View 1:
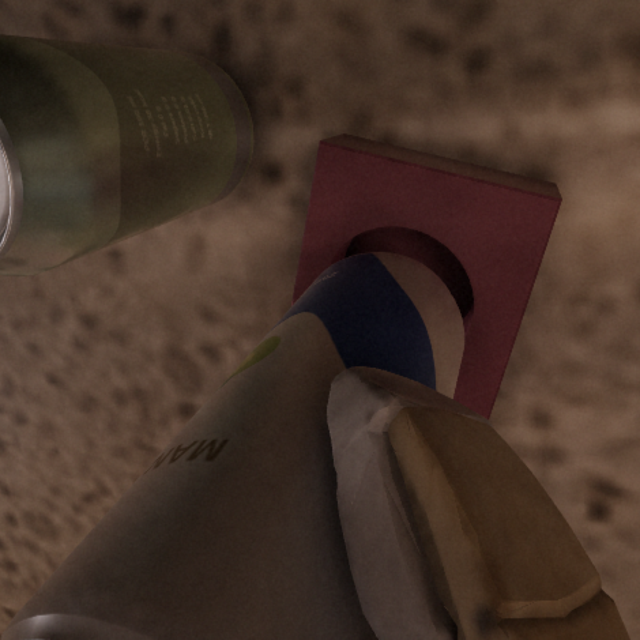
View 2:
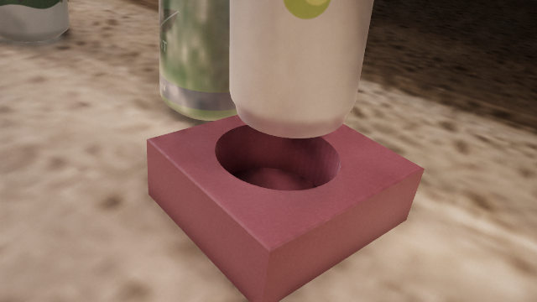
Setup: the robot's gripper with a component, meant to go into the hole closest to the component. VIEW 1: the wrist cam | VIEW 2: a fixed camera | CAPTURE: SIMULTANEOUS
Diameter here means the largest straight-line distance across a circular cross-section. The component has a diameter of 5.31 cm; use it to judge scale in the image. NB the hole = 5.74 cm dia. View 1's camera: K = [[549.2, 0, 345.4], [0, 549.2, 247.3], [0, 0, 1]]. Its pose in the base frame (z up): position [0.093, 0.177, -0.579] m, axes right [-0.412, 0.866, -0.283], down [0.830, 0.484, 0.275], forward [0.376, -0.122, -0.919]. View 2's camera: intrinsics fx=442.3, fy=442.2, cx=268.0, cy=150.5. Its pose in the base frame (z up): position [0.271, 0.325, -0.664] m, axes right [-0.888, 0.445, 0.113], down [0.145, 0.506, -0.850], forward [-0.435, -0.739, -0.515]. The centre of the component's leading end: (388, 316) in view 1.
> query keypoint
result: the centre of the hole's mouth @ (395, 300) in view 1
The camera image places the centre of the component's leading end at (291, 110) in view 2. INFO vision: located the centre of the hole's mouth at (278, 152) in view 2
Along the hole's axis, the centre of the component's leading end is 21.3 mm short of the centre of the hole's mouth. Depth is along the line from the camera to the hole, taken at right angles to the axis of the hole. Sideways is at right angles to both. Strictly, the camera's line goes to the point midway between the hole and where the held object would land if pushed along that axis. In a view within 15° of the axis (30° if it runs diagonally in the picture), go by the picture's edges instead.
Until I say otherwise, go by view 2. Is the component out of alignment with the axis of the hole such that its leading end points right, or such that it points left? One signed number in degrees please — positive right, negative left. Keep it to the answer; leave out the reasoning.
+3
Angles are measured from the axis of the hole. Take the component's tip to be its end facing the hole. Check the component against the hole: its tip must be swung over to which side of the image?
Left
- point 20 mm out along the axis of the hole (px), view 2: (283, 113)
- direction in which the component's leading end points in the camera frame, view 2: [-0.05, 0.83, 0.55]
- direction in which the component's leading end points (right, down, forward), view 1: [0.30, -0.34, 0.89]
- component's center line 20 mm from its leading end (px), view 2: (294, 67)
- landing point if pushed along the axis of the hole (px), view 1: (400, 294)
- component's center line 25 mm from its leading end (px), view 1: (368, 354)
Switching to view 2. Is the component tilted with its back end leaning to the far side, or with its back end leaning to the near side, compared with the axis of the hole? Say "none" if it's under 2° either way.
near side
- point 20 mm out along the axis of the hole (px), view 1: (383, 321)
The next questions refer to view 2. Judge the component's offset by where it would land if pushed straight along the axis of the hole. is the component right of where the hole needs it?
yes
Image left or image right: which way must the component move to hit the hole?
Image left
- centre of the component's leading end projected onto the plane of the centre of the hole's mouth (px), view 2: (284, 152)
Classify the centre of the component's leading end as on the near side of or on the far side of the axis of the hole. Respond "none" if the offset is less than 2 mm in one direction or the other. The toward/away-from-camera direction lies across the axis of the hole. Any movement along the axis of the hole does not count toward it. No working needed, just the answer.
none
